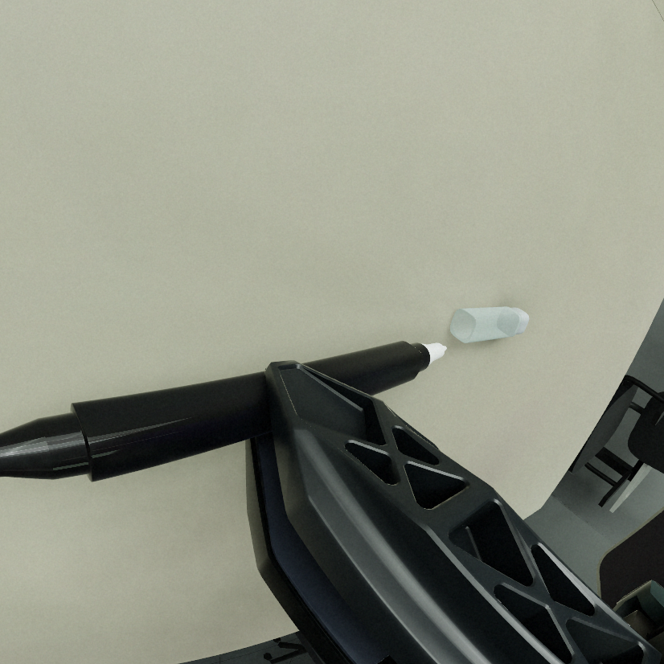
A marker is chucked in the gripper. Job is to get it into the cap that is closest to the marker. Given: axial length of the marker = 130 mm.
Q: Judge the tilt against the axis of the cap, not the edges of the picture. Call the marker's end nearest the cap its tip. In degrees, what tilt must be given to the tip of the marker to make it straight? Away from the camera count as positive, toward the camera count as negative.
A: -17°
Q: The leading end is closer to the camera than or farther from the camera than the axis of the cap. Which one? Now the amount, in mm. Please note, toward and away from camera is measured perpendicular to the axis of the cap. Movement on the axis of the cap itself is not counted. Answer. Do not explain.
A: 1 mm closer
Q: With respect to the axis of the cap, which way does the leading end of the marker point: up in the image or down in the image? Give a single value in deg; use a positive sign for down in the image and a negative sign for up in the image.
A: -5
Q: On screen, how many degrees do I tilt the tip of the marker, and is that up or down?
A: 5°, down
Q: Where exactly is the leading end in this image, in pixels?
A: x=445, y=347
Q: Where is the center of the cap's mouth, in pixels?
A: x=462, y=325
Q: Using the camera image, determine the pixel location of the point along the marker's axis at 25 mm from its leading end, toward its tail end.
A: x=402, y=361
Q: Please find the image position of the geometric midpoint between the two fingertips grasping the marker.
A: x=264, y=384
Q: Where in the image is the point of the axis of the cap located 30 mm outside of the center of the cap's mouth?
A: x=392, y=331
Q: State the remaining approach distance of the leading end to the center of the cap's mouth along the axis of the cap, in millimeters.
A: 10 mm
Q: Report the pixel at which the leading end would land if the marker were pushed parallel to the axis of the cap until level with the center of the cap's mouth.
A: x=466, y=344
